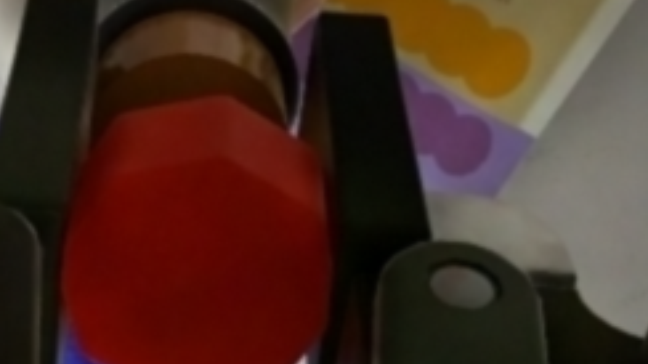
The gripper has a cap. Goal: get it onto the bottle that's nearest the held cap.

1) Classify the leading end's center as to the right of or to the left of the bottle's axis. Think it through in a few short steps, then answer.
Leading end at (198, 218), bottle at (187, 145)
Gap along the axis ≈ 13.3 mm
Pushed straight on, it lands at (196, 151)
Its miss has a component of 8.5 px right
Scale that way ≈ 10.05 px/mm
Offset = 8.5 / 10.05 = 0.8 mm
Answer: right
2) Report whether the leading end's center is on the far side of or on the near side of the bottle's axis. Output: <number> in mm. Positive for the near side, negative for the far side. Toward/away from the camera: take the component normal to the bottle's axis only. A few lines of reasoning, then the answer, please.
Leading end at (198, 218), bottle at (187, 145)
Gap along the axis ≈ 13.3 mm
Pushed straight on, it lands at (196, 151)
Its miss has a component of 5.6 px to the far side
Scale that way ≈ 8.9 px/mm
Offset = 5.6 / 8.9 = 0.6 mm
Answer: -0.6
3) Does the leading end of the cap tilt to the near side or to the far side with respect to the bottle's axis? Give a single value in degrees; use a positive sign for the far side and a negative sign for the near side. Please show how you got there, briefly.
If it were straight, the cap would be seen about 30° from end-on
It's seen about 26° from end-on
Its rear end leans 30 - 26 = 4° to the near side, so its leading end points to the far side
Answer: 4
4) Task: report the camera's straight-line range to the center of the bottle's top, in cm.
14.1 cm
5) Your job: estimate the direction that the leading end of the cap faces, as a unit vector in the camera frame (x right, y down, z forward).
[0.07, -0.41, 0.91]
